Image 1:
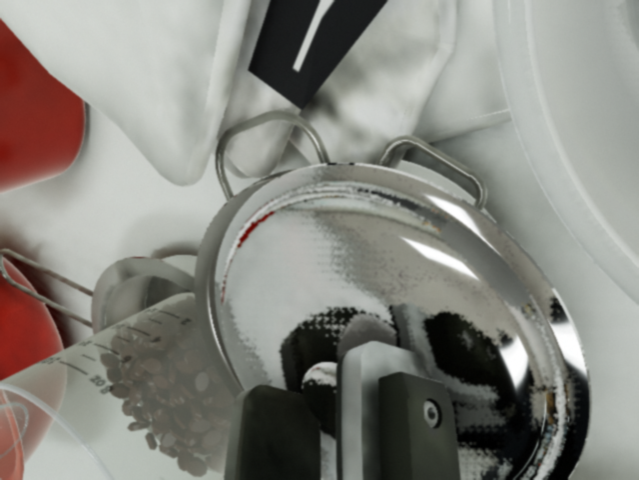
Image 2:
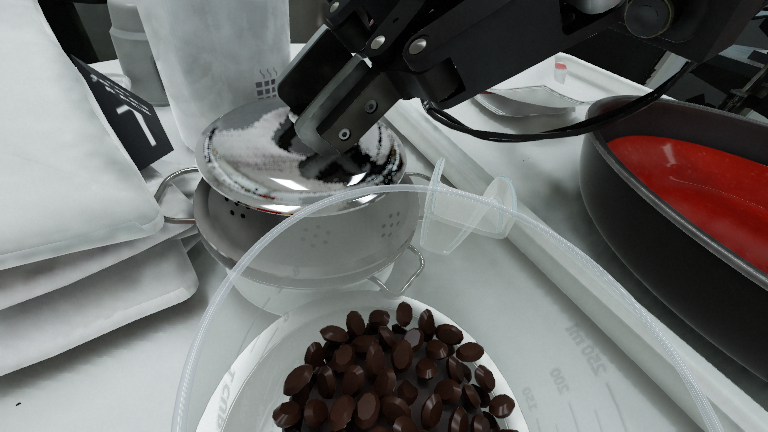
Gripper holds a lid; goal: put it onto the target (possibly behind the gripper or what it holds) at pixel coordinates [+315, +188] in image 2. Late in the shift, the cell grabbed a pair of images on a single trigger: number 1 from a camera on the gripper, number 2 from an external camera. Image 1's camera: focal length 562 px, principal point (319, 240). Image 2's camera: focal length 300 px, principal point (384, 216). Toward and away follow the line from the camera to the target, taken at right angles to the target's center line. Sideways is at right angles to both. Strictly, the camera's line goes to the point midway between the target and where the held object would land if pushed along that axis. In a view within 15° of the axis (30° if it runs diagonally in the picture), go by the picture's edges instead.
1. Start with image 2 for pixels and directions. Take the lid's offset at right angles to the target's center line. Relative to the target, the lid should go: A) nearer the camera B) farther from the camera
A
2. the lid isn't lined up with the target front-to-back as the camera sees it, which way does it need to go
forward, toward the camera
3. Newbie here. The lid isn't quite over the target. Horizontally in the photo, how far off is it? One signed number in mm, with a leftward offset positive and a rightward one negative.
+3.1 mm
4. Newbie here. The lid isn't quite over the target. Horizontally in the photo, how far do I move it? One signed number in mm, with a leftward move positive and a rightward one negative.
-3.1 mm
